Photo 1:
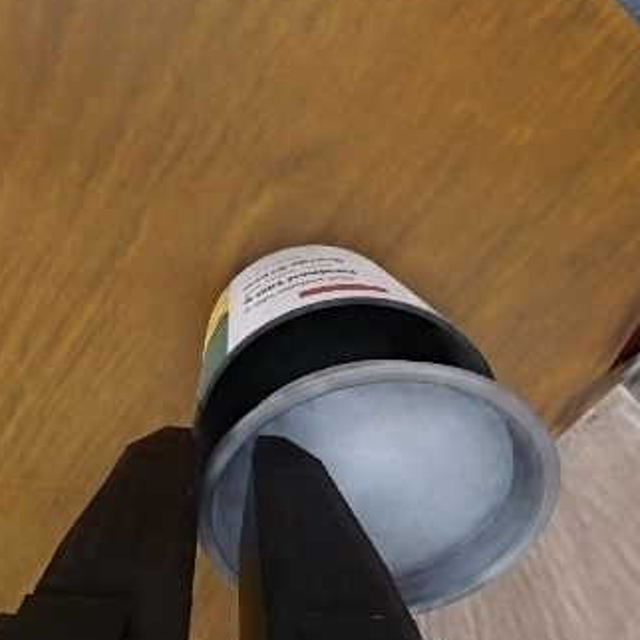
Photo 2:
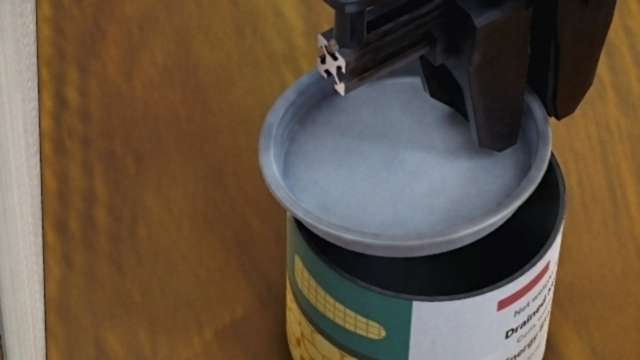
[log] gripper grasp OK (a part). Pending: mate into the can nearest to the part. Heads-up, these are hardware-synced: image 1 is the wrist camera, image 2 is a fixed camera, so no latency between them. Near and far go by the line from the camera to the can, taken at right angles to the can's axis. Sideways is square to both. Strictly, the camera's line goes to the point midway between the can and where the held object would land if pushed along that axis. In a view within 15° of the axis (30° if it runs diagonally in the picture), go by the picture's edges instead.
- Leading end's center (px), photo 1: (363, 484)
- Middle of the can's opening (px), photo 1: (346, 445)
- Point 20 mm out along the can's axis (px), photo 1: (372, 512)
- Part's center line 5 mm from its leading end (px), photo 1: (369, 503)
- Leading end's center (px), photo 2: (406, 165)
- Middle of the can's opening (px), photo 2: (426, 190)
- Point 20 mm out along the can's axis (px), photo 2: (431, 133)
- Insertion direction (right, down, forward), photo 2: [-0.01, 0.64, 0.77]
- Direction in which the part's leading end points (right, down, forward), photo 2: [0.07, 0.71, 0.70]
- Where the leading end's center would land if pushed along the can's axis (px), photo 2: (404, 183)
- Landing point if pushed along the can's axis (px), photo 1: (355, 464)
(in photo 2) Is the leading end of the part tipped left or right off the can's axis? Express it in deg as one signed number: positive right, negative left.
+5
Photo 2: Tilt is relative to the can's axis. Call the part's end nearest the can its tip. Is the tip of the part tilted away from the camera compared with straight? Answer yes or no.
no
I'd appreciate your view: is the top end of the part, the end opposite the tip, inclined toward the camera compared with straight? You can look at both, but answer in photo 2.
No
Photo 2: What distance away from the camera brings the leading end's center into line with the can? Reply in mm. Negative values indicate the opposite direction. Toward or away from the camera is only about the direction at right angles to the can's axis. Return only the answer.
-2
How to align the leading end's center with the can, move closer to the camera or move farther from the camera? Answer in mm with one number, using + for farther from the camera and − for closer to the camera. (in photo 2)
-2
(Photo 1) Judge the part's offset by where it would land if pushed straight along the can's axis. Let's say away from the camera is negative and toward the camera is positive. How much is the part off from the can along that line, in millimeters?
-5 mm
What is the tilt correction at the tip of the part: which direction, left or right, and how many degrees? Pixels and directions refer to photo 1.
Left, 3°
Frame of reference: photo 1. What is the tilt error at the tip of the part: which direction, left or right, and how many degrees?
Right, 3°
